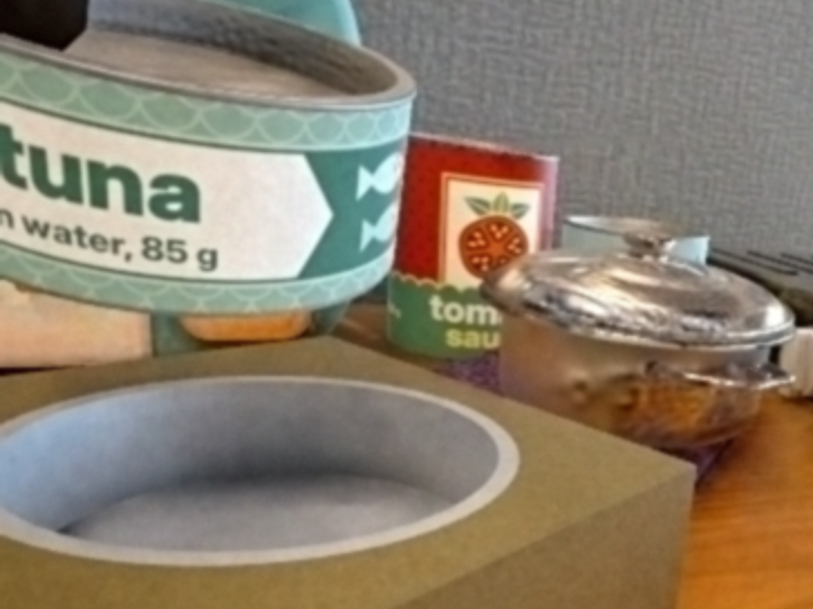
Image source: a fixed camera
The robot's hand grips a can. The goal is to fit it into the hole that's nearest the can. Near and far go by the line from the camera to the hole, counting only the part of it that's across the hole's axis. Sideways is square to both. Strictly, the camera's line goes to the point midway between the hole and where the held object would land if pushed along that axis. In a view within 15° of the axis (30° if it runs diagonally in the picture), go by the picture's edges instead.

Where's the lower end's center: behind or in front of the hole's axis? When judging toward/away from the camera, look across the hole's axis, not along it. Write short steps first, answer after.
Lower end at (186, 231), hole at (272, 446)
Gap along the axis ≈ 27.8 mm
Pushed straight in, it lands at (197, 390)
Its miss has a component of 57.8 px away from the viewer
Scale that way ≈ 2.0 px/mm
Offset = 57.8 / 2.0 = 28.9 mm
Final answer: behind
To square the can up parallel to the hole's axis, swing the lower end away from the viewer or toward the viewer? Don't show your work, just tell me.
toward
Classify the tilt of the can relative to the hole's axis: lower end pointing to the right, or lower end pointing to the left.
left
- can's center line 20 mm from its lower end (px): (185, 109)
